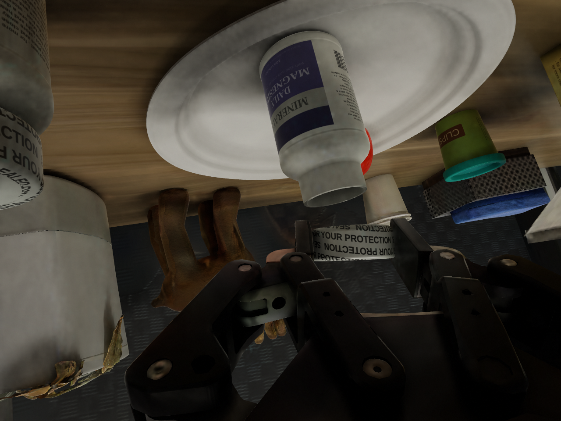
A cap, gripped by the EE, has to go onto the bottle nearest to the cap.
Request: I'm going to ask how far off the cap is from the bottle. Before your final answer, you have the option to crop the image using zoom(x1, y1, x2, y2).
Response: zoom(280, 140, 410, 270)
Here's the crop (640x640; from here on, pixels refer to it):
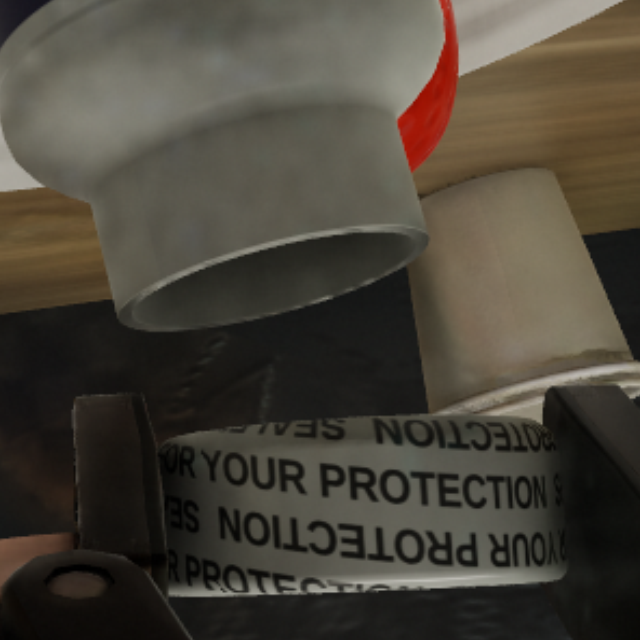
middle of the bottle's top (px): (272, 283)
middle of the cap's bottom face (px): (345, 433)
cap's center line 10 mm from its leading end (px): (352, 534)
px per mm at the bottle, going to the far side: 2.2
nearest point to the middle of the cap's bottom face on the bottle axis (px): (313, 440)
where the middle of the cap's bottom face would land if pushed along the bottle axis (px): (304, 276)
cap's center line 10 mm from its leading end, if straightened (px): (371, 531)

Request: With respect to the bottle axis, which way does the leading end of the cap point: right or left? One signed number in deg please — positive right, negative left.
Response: +11

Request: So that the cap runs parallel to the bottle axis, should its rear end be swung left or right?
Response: right

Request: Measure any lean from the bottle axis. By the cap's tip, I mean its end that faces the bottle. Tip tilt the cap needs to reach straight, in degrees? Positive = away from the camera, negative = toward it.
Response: +3°

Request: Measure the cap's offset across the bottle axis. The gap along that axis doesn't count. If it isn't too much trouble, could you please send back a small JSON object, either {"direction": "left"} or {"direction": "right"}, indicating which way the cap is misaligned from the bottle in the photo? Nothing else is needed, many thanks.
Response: {"direction": "right"}

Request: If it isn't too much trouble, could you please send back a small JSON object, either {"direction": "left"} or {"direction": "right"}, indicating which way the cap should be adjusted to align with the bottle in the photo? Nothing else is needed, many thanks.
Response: {"direction": "left"}
